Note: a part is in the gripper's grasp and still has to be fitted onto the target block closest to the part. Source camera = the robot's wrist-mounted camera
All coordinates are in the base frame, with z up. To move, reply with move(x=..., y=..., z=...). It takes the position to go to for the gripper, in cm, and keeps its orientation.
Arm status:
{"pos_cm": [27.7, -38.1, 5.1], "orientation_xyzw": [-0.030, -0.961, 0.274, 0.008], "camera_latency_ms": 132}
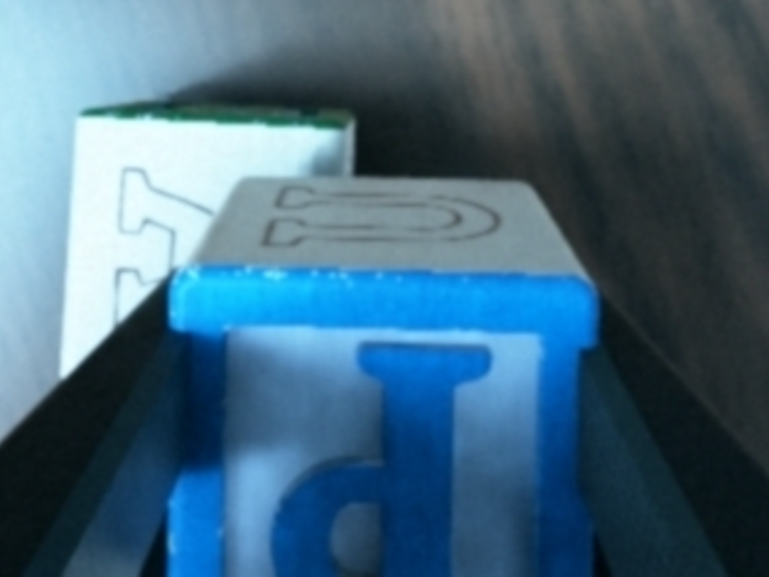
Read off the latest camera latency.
132 ms
